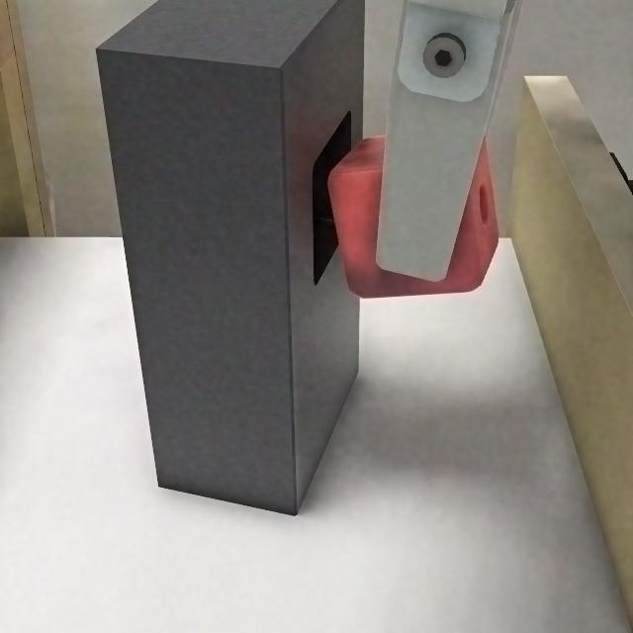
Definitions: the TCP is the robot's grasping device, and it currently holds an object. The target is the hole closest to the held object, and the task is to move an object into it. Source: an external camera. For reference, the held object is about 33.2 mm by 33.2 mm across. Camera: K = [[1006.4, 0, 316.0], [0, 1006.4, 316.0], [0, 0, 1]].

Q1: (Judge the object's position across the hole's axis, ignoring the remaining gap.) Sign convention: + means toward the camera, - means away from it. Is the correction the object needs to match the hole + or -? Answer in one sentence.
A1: The correction is +.
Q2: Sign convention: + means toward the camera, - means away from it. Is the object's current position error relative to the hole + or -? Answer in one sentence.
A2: The error is -.
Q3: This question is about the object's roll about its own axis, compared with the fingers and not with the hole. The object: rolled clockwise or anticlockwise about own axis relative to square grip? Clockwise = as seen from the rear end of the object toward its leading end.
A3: clockwise
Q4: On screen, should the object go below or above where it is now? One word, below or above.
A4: above
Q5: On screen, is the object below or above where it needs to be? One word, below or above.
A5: below
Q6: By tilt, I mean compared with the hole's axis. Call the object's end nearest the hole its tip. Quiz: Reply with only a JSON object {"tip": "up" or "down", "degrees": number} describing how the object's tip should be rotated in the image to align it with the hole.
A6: {"tip": "up", "degrees": 13}
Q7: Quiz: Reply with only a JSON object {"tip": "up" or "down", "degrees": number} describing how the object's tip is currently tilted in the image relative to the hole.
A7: {"tip": "down", "degrees": 13}
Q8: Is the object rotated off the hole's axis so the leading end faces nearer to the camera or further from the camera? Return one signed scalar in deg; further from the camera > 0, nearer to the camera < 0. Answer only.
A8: 6
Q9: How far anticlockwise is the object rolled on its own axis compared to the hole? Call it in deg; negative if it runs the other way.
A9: -10
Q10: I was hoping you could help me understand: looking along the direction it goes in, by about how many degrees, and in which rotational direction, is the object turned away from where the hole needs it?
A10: 10° clockwise
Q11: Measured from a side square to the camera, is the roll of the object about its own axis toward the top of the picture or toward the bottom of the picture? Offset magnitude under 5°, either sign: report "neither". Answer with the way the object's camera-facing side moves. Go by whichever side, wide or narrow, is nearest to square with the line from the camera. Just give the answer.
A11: down
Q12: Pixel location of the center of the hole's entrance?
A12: (332, 197)
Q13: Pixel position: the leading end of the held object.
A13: (353, 217)
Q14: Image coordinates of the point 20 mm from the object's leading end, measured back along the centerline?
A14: (430, 209)
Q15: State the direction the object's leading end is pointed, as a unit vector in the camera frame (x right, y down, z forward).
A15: [-0.93, 0.05, 0.35]
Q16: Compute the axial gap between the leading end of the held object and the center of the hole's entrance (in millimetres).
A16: 6
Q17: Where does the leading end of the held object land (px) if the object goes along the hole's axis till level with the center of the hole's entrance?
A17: (332, 214)
